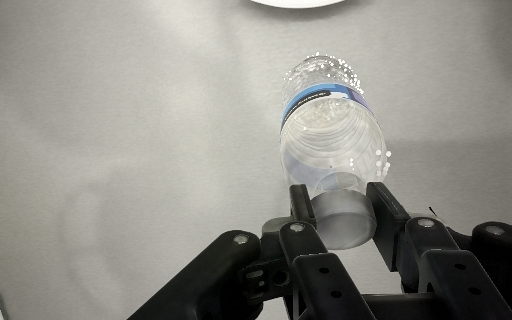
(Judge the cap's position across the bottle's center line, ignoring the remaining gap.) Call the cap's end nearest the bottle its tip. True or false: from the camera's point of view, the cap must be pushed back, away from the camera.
True

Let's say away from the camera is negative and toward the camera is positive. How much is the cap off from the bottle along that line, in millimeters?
+4.9 mm

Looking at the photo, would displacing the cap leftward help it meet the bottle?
No

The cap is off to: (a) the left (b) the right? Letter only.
a

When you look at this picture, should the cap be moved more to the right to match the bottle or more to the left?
right

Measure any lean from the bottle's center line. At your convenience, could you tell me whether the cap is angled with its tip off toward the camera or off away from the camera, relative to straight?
Toward
